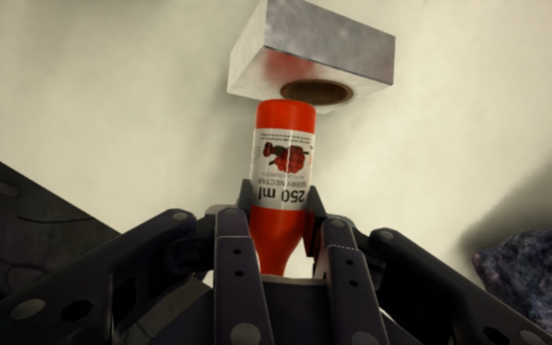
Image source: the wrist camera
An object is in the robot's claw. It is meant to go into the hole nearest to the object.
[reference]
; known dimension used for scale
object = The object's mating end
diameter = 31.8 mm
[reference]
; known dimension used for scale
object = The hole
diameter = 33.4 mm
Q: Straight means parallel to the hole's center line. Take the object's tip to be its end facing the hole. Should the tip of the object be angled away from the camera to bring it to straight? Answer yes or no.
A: yes
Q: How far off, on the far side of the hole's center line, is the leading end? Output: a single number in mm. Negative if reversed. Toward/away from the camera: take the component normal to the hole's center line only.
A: -4.3
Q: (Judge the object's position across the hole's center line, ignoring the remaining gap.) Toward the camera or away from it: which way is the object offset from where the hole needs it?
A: Toward
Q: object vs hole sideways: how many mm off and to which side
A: 15.0 mm, left
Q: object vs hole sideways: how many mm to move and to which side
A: 15.0 mm, right
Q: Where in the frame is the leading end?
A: (286, 104)
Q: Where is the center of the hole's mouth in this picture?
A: (315, 94)
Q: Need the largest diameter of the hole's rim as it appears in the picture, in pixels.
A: 62 px
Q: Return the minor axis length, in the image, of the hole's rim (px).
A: 23 px
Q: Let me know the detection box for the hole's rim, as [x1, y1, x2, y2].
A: [285, 81, 347, 104]
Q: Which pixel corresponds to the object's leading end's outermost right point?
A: (315, 106)
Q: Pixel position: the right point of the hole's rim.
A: (347, 95)
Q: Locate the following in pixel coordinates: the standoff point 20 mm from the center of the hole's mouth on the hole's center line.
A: (313, 130)
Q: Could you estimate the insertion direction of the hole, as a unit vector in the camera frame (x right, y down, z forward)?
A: [0.08, -0.99, 0.08]
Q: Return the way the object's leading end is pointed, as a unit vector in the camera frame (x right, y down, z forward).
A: [0.09, -1.00, -0.03]
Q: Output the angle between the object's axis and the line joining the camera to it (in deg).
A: 77.9°
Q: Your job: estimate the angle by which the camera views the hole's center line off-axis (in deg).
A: 69.4°
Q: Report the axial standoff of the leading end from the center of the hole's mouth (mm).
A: 8.3 mm
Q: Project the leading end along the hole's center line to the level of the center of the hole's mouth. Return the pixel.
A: (288, 89)
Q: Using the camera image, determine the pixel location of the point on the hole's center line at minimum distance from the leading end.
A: (314, 109)
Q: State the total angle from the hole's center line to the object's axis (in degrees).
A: 6.2°
